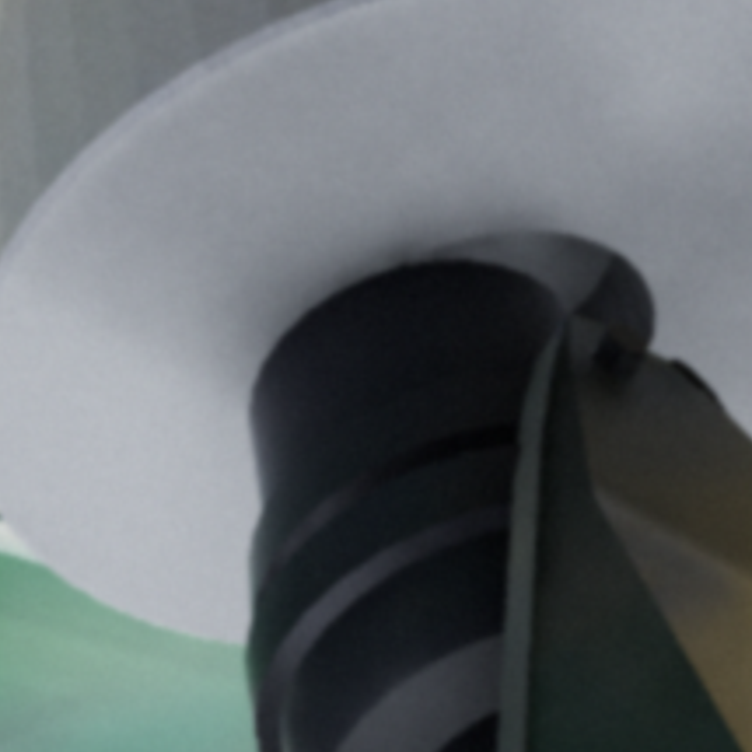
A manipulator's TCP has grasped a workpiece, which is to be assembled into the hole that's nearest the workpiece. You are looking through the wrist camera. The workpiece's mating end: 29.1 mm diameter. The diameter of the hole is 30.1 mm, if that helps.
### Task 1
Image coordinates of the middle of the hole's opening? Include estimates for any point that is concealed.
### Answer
(485, 357)
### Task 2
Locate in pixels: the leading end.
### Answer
(420, 393)
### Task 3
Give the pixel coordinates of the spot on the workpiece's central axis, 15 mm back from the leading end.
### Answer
(462, 531)
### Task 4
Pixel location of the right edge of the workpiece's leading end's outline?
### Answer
(584, 339)
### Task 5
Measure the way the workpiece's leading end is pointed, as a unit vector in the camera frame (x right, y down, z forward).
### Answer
[-0.27, -0.52, 0.81]
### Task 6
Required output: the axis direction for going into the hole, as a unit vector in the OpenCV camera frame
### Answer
[-0.26, -0.61, 0.75]
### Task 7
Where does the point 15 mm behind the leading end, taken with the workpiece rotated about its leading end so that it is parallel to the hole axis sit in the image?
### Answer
(461, 545)
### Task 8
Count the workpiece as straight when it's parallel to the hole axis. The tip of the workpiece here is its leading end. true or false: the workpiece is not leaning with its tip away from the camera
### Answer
false
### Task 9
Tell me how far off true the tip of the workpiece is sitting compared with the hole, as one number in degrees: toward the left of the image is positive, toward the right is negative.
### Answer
1.7°
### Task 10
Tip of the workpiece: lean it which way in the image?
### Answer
Right
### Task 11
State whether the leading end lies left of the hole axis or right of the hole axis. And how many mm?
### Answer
6.0 mm left
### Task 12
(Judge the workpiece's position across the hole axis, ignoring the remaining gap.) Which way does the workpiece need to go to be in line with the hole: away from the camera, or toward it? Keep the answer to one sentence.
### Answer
It needs to go away from the camera.
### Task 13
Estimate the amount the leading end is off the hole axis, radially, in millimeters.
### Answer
6.5
